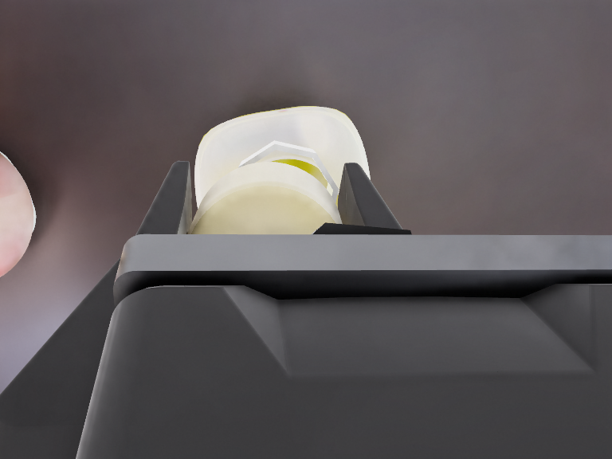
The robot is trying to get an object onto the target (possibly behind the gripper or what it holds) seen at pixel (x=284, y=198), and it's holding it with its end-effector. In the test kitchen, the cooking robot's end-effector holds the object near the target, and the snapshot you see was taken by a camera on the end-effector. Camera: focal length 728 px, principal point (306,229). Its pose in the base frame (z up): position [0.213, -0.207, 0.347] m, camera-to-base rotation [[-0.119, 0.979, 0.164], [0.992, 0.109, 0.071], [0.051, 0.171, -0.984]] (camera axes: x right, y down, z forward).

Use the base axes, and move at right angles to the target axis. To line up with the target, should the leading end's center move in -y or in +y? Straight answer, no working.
+y

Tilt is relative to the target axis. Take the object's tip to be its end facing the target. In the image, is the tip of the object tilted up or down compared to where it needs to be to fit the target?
up

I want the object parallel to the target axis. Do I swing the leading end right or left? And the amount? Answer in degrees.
1° left

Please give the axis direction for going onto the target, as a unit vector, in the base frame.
[0.00, 0.00, -1.00]

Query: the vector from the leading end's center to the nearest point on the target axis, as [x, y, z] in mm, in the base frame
[-5.6, 3.8, 0.0]

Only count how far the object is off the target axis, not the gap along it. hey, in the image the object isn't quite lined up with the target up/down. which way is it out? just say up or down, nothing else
down

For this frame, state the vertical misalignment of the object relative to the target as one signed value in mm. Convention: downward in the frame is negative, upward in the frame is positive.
-5 mm

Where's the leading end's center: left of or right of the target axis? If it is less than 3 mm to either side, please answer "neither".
Left

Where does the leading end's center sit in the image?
(267,235)

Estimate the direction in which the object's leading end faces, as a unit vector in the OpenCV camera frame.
[-0.04, -0.28, 0.96]

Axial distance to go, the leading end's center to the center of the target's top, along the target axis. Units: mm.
Hard to tell from nearly end-on: roughly 14 to 34 mm. A side view would help.

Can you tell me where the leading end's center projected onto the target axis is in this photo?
(287,212)

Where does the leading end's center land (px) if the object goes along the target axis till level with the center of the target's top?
(267,218)
